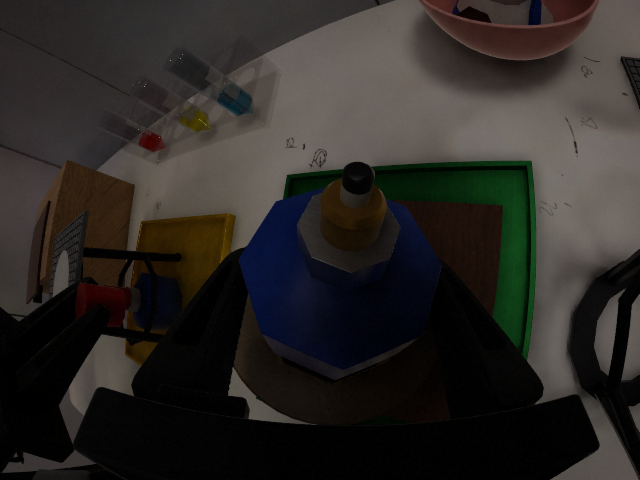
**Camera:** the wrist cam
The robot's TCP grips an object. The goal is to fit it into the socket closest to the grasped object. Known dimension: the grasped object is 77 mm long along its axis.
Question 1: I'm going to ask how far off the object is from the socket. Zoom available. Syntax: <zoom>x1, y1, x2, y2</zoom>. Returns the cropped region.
<zoom>130, 90, 510, 470</zoom>
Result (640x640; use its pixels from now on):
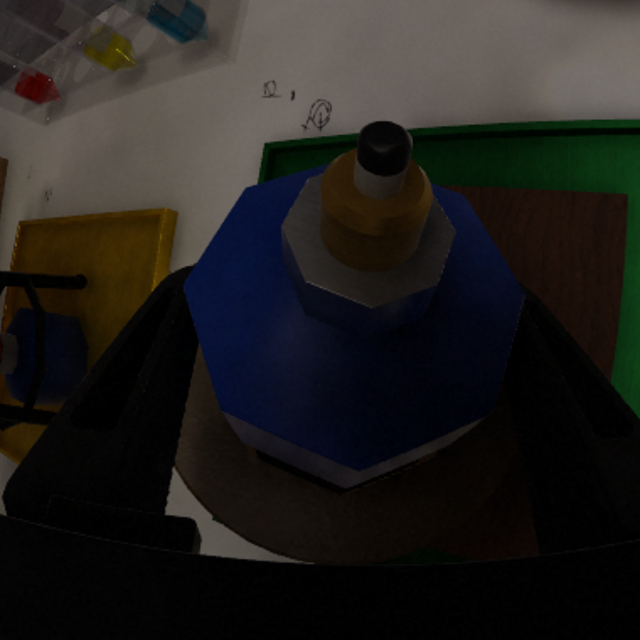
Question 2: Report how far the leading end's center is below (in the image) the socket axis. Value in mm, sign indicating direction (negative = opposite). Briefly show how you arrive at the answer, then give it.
Leading end at [346, 351], socket at [343, 367]
Gap along the axis ≈ 14.7 mm
Pushed straight in, it lands at [344, 365]
Its miss has a component of 2.3 px up in the image
Scale that way ≈ 3.45 px/mm
Offset = 2.3 / 3.45 = 0.7 mm
So: -0.7
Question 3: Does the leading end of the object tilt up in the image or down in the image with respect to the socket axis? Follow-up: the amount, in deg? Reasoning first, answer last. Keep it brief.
Leading end at [346, 351]
50 mm back along its center line: [366, 247]
If it were straight, that would be at [361, 266]
The difference has a component of 19.2 px up in the image
At about 5.42 px/mm, that's 19.2 / 5.42 = 3.5 mm
Its tail end leans asin(3.5 / 50) = 4° that way, so its leading end points down in the image
So: down, 4°
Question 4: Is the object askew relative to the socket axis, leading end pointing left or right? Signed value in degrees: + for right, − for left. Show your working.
Leading end at [346, 351]
50 mm back along its center line: [366, 247]
If it were straight, that would be at [361, 266]
The difference has a component of 5.5 px right
At about 6.02 px/mm, that's 5.5 / 6.02 = 0.9 mm
Its tail end leans asin(0.9 / 50) = 1° that way, so its leading end points left
So: -1
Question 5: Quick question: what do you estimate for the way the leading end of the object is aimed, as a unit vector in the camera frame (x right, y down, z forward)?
[-0.02, 0.51, 0.86]
